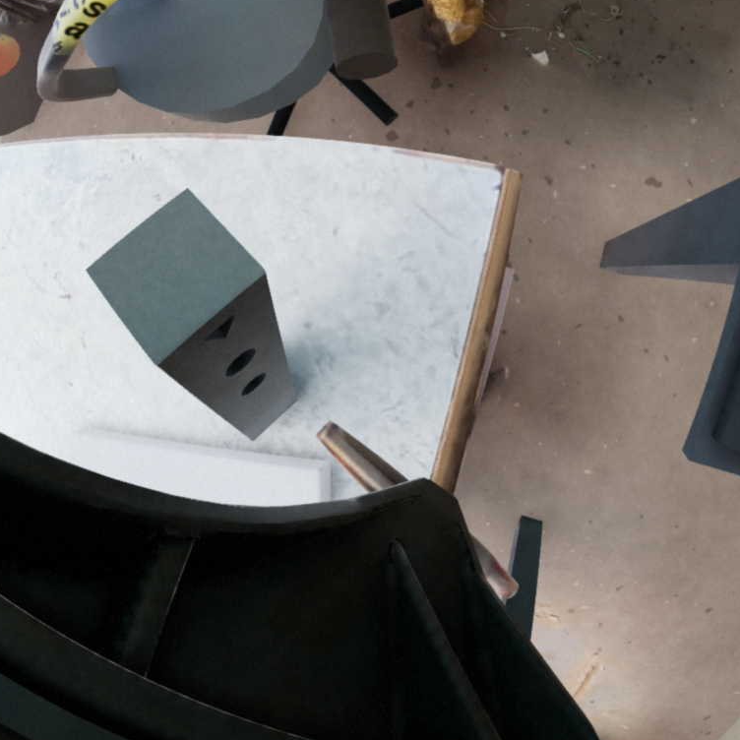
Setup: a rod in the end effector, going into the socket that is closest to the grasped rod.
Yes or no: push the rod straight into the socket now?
No. Swing the rod's back end 4° left and 7° closer to the camera, pivoting on its leading end. Shift the rod 3.9 mm left and 2.0 mm farther from the camera. Then push it straight in.
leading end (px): (322, 427)
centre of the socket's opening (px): (240, 362)
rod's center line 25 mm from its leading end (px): (400, 497)
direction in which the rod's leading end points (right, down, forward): [-0.73, -0.68, -0.06]
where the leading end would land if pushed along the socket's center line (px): (250, 350)
